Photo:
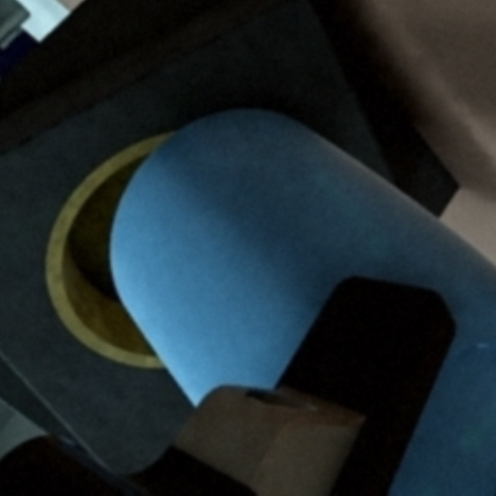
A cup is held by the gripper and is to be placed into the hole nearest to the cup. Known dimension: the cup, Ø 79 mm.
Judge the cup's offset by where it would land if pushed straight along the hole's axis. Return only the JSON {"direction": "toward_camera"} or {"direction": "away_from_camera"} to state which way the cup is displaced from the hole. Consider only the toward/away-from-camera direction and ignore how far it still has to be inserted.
{"direction": "toward_camera"}
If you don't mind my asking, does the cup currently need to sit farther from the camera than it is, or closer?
farther
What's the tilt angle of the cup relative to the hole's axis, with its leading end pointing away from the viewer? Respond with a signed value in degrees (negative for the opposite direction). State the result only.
7
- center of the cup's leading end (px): [236, 228]
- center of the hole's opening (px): [193, 253]
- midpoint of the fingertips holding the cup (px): [477, 384]
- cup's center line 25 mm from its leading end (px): [268, 258]
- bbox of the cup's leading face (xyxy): [109, 108, 341, 347]
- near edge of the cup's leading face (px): [202, 116]
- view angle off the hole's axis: 34°
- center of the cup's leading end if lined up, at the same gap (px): [198, 275]
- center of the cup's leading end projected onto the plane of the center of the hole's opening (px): [229, 208]
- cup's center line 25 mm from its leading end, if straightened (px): [253, 274]
